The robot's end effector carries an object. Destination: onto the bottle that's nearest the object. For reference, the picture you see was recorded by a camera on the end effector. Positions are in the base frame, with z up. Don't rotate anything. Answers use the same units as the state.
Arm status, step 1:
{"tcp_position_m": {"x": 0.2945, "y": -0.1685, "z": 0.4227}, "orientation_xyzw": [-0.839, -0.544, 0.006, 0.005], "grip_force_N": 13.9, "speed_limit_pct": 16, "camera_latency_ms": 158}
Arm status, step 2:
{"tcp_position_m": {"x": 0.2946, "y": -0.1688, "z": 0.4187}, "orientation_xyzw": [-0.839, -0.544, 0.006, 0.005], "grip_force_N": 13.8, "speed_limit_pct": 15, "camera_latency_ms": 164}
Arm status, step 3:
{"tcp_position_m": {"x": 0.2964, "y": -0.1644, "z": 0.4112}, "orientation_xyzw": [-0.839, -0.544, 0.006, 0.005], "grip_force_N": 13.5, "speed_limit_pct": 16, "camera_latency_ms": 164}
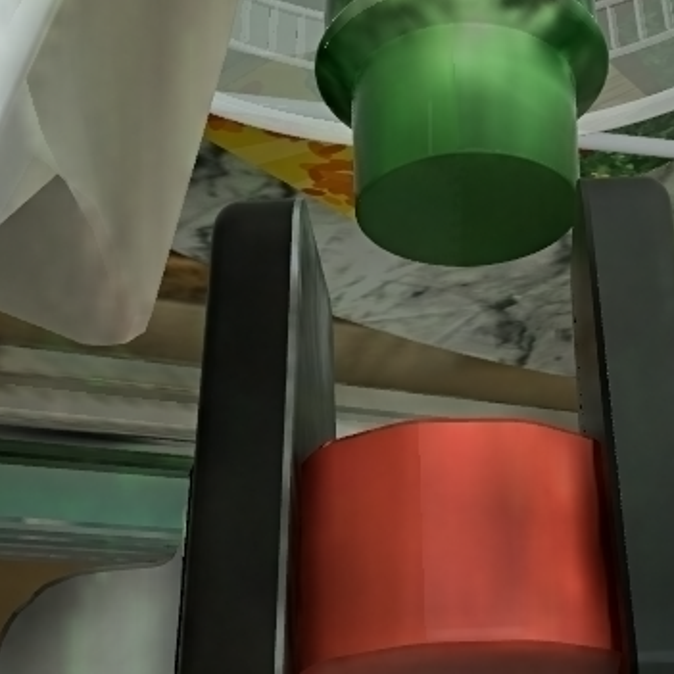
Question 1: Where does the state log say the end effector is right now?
{"x": 0.2964, "y": -0.1644, "z": 0.4112}
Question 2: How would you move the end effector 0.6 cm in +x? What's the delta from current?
{"x": 0.0060, "y": 0.0000, "z": 0.0000}
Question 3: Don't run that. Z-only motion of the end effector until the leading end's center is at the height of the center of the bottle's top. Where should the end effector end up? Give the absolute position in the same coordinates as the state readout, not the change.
{"x": 0.2964, "y": -0.1644, "z": 0.3848}
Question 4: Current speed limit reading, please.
16%
